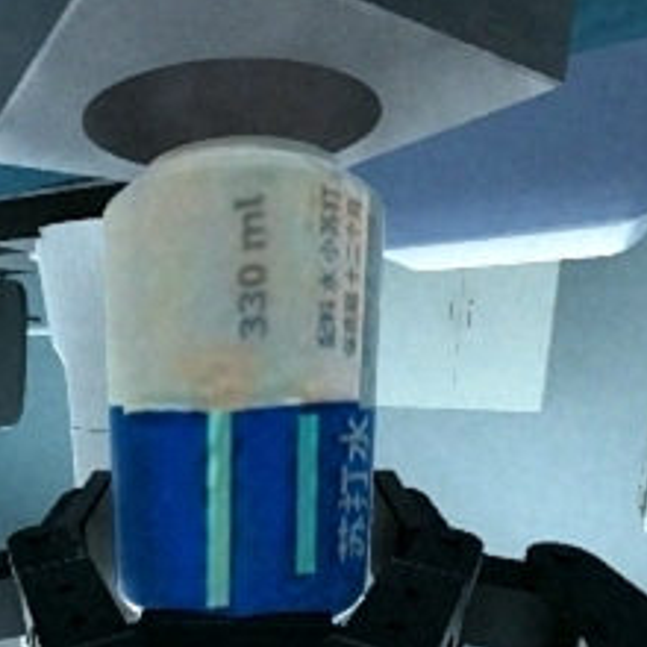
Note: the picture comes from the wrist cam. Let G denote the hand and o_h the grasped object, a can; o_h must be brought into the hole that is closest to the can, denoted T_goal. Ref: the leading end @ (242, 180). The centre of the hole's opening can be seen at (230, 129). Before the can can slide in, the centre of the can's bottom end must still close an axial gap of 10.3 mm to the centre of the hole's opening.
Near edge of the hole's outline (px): (227, 57)
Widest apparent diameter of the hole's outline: 301 px
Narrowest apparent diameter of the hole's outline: 115 px
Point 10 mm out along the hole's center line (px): (230, 178)
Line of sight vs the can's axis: 71°
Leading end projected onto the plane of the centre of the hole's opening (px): (242, 131)

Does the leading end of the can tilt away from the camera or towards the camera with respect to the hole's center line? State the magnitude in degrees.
5° away

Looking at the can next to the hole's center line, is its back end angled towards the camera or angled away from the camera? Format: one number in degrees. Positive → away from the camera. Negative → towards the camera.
-5
